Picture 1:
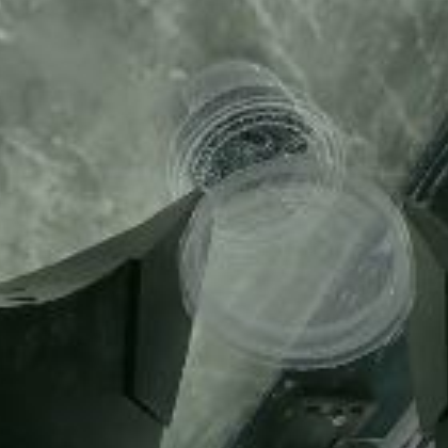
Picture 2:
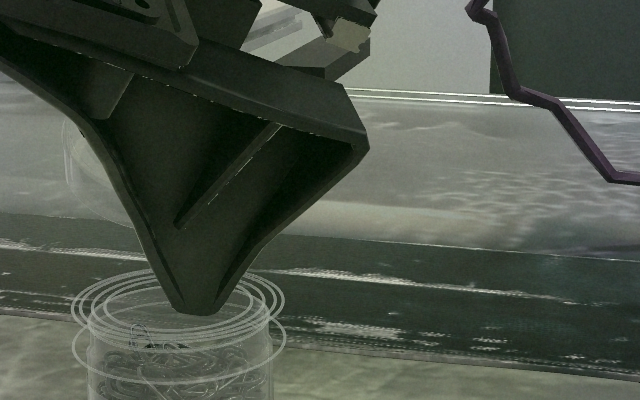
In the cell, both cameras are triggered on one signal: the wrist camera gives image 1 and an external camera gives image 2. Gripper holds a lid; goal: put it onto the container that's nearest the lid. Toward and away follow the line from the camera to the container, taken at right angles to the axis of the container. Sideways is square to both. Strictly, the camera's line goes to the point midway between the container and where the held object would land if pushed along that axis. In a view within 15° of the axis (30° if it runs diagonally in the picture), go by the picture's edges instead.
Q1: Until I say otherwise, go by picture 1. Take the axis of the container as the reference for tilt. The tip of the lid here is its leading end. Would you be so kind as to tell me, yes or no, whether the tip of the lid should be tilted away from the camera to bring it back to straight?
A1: No
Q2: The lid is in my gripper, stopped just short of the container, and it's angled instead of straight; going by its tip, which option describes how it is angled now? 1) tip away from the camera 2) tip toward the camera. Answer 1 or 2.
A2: 1
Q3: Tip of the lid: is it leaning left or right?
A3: Right.
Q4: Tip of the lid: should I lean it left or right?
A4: Left.
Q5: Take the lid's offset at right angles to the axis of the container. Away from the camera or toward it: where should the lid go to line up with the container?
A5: Away from it
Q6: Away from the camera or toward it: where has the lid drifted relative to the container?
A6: Toward it
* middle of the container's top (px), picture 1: [264, 180]
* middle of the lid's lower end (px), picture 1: [297, 256]
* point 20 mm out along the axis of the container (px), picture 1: [282, 213]
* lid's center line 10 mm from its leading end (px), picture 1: [295, 281]
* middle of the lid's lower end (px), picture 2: [175, 164]
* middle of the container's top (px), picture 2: [178, 300]
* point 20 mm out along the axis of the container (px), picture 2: [176, 231]
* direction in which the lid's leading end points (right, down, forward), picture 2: [-0.08, 0.78, 0.62]
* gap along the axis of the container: 39.6 mm
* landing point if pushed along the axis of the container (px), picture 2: [180, 302]
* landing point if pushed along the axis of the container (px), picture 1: [258, 181]
